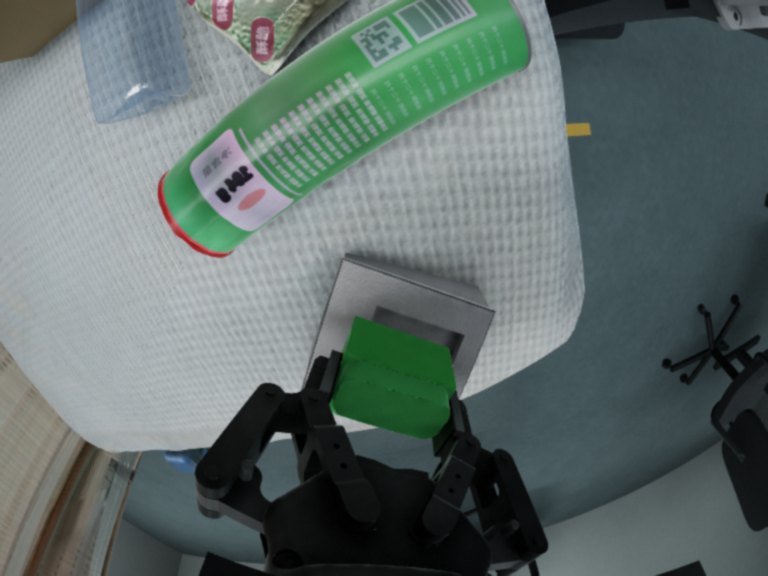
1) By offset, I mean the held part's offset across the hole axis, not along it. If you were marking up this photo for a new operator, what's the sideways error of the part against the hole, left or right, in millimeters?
Left, 13.1 mm

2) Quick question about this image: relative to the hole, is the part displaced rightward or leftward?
It's displaced leftward.

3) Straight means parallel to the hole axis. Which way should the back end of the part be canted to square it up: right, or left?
It should be canted right.

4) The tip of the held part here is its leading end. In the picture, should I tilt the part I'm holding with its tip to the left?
Yes

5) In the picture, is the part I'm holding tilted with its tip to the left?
No

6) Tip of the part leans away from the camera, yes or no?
No

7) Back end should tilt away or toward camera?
toward

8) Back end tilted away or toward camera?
away

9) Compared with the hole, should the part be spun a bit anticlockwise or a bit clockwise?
anticlockwise

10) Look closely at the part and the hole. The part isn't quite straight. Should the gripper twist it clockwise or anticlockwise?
anticlockwise

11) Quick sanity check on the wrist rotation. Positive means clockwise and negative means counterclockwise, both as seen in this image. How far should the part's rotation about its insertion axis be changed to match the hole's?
-2°
